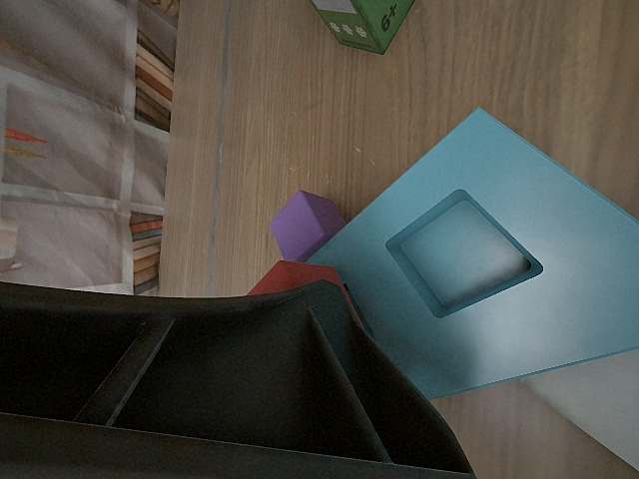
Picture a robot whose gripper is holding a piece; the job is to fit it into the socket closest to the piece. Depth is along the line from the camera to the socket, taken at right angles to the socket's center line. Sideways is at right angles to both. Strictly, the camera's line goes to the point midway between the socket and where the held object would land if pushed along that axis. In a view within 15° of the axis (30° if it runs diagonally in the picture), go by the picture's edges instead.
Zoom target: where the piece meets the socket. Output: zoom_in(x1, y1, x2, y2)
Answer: zoom_in(260, 190, 490, 420)
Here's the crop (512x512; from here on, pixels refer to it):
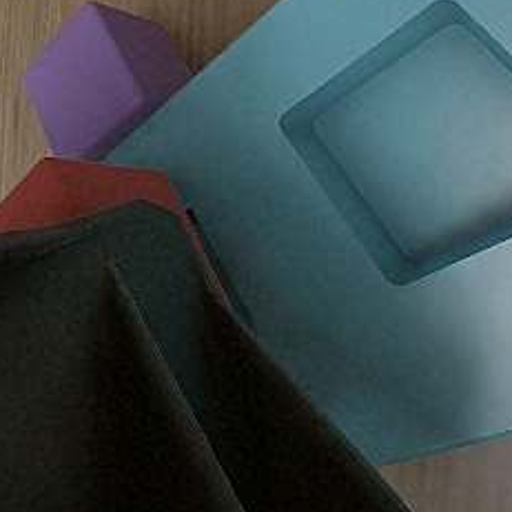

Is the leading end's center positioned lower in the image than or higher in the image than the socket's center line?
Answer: Higher

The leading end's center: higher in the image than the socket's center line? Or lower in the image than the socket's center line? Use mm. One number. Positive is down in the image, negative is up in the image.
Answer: -7

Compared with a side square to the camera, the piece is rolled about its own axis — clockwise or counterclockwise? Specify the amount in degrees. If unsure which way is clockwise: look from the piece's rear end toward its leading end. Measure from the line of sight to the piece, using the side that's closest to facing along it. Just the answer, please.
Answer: 21° counterclockwise

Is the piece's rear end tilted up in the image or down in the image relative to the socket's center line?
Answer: Up

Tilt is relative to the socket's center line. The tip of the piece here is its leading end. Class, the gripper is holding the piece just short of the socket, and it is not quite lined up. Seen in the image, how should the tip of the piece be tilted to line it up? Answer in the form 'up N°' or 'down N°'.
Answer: up 8°
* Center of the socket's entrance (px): (165, 295)
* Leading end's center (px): (146, 275)
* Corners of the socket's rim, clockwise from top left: (89, 258), (181, 189), (268, 346), (149, 399)
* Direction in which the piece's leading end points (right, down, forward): [0.68, 0.17, 0.72]
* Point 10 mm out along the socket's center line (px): (143, 306)
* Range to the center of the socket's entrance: 13.6 cm
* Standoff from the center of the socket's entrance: 6 mm
